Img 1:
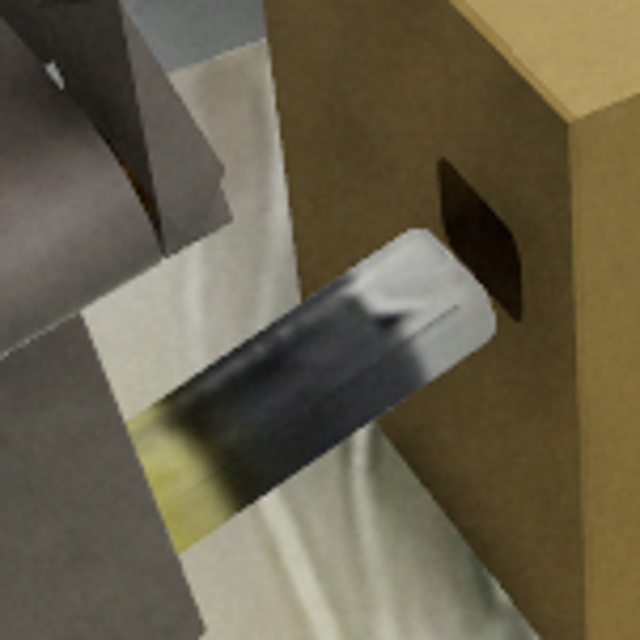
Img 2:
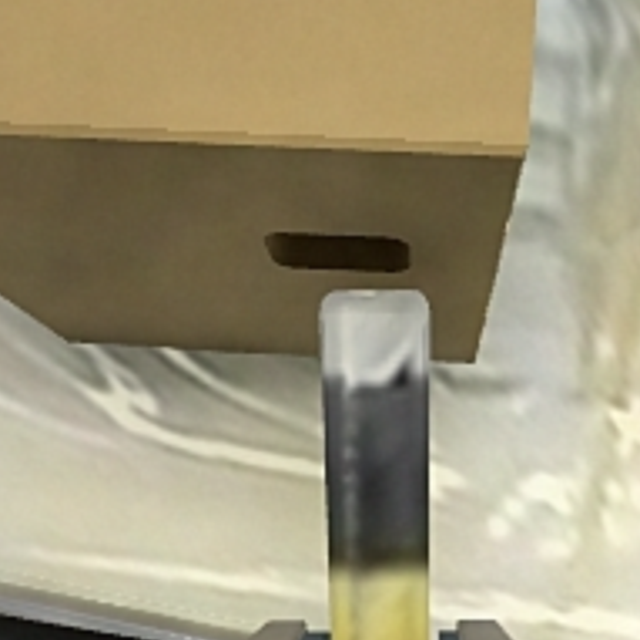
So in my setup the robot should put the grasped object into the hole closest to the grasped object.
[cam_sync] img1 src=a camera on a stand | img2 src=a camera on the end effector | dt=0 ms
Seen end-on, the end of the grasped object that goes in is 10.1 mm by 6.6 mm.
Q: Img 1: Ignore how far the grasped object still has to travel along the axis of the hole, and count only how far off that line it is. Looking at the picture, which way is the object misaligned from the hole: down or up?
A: Down

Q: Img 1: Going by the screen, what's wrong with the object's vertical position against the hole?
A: It's low

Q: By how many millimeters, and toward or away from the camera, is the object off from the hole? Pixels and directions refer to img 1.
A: 2.9 mm toward the camera.

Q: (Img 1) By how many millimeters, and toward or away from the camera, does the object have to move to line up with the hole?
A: 2.9 mm away from the camera.

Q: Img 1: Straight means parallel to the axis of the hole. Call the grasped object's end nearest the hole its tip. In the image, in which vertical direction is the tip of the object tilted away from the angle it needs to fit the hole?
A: Up

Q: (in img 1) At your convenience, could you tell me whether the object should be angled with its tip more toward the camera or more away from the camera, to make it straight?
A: Away

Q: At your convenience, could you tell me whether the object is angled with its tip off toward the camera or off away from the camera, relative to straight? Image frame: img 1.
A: Toward
